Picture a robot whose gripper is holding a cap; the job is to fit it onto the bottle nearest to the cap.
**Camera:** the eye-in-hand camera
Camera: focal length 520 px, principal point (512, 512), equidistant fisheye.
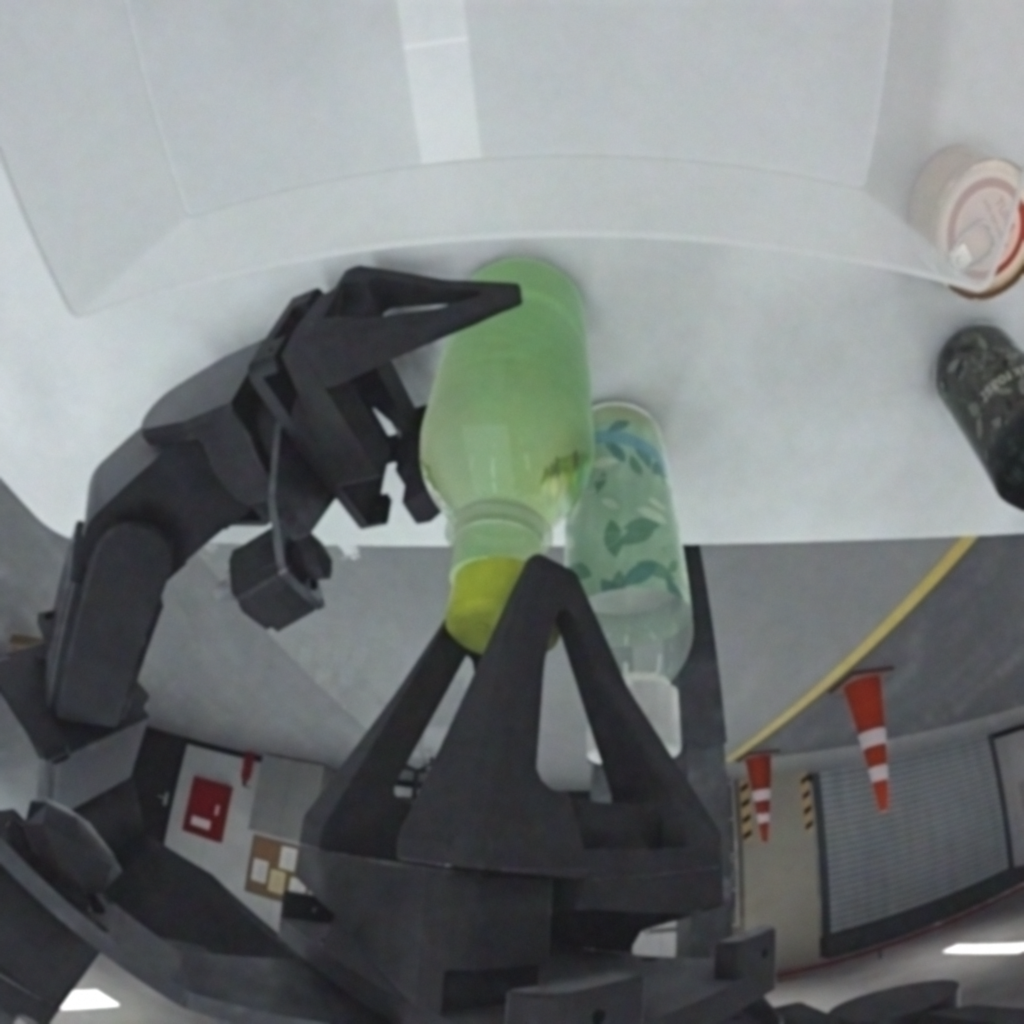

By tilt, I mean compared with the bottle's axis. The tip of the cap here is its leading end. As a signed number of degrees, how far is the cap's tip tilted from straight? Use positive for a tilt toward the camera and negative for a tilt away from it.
-2.6°
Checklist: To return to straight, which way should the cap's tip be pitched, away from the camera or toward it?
The tip should be pitched 2.6° toward the camera.
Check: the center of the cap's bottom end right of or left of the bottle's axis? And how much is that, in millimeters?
right, 4.2 mm
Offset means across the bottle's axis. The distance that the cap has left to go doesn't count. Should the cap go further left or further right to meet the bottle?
left
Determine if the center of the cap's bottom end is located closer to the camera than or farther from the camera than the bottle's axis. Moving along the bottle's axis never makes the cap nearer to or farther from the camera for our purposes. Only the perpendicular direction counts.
closer
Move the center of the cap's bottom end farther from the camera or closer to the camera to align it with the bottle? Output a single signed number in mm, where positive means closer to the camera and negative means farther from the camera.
-5.6
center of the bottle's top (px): (494, 582)
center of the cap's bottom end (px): (509, 591)
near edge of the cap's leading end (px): (512, 558)
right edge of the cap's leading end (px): (564, 599)
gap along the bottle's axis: 5.8 mm
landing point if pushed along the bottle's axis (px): (510, 573)
